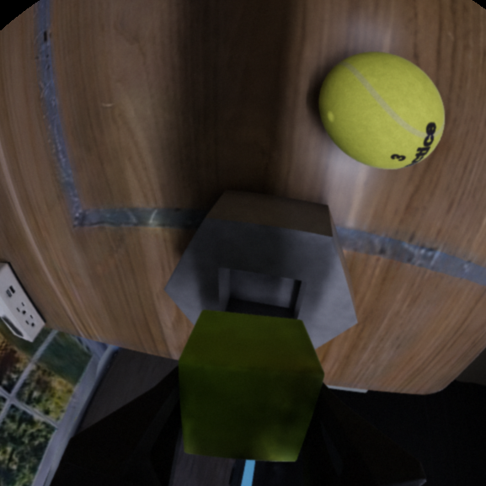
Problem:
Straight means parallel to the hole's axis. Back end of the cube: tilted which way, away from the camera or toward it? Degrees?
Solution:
Toward the camera, 26°
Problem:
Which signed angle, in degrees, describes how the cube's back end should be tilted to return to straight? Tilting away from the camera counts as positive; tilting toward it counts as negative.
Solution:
+26°
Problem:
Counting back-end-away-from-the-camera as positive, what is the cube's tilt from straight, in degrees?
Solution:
-26 degrees
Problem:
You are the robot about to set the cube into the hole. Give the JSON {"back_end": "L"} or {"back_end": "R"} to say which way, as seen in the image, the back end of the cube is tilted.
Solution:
{"back_end": "R"}
